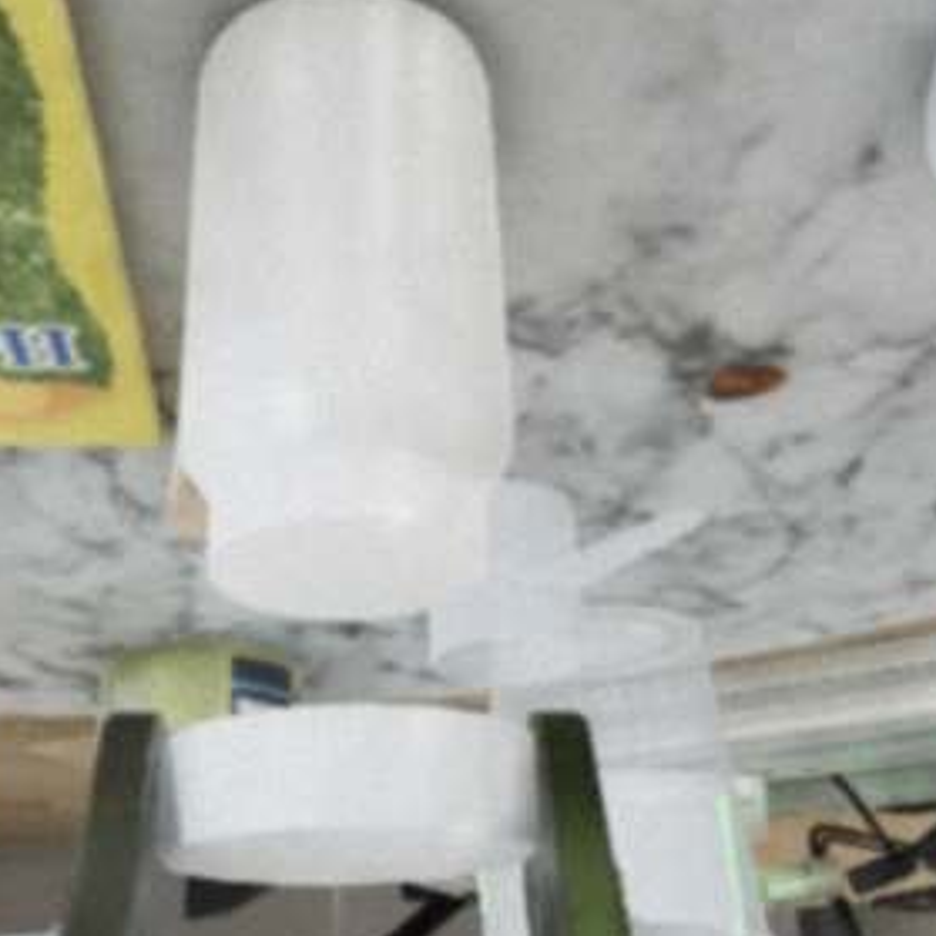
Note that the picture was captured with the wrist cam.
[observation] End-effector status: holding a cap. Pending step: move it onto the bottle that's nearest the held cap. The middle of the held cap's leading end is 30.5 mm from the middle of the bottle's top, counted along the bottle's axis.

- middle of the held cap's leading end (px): (351, 752)
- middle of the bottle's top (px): (348, 573)
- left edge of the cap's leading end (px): (159, 755)
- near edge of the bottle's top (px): (348, 515)
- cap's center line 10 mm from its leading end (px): (351, 834)
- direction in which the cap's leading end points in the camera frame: [-0.03, -0.91, 0.42]
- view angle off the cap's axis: 77 deg
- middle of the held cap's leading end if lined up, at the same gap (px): (350, 782)
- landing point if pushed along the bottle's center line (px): (349, 527)

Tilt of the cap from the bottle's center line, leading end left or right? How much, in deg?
0 deg

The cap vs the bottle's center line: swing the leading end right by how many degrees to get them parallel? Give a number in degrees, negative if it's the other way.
0

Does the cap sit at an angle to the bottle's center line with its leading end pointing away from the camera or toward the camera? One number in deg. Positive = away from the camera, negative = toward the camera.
-1

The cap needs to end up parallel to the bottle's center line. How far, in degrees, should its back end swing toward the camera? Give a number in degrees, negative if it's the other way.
1

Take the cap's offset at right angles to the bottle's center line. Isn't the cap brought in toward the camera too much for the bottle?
Yes

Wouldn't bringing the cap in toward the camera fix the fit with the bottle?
No
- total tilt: 1 deg
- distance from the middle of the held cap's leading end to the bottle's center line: 16.6 mm
